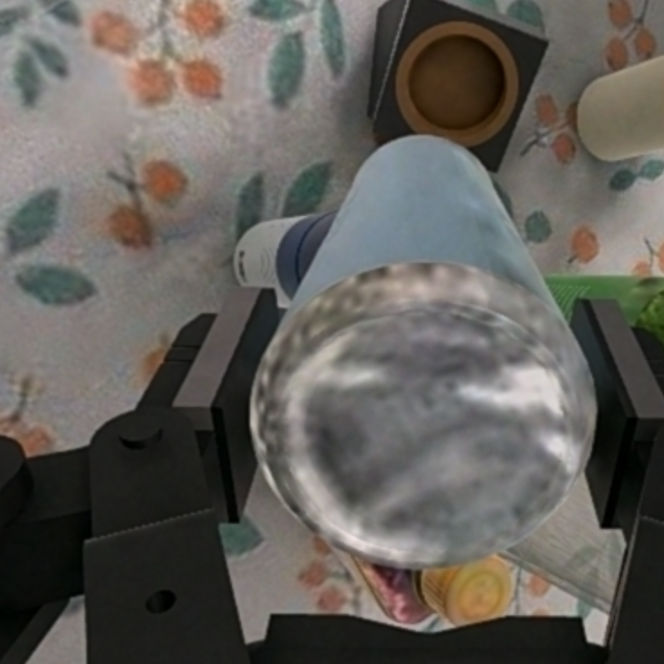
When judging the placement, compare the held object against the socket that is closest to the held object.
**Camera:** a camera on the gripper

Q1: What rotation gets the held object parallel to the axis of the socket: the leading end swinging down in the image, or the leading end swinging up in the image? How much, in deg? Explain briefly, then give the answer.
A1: Leading end at [422, 211]
50 mm back along its center line: [423, 253]
If it were straight, that would be at [423, 280]
The difference has a component of 25.8 px up in the image
At about 3.16 px/mm, that's 25.8 / 3.16 = 8.2 mm
Its back end leans asin(8.2 / 50) = 9° that way, so its leading end points down in the image
Answer: Up, 9 degrees

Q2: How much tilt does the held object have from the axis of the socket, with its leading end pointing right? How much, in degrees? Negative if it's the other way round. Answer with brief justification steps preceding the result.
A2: Leading end at [422, 211]
50 mm back along its center line: [423, 253]
If it were straight, that would be at [423, 280]
The difference has a component of 0.3 px right
At about 3.53 px/mm, that's 0.3 / 3.53 = 0.1 mm
Its back end leans asin(0.1 / 50) = 0° that way
Answer: 0

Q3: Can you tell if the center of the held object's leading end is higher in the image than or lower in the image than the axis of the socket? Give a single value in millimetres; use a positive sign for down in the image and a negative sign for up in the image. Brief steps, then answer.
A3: Leading end at [422, 211], socket at [457, 88]
Gap along the axis ≈ 155.4 mm
Pushed straight in, it lands at [421, 93]
Its miss has a component of 5.2 px down in the image
Scale that way ≈ 1.97 px/mm
Offset = 5.2 / 1.97 = 2.6 mm
Answer: 2.6
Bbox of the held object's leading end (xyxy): [348, 135, 496, 280]
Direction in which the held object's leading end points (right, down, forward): [-0.04, -0.41, 0.91]
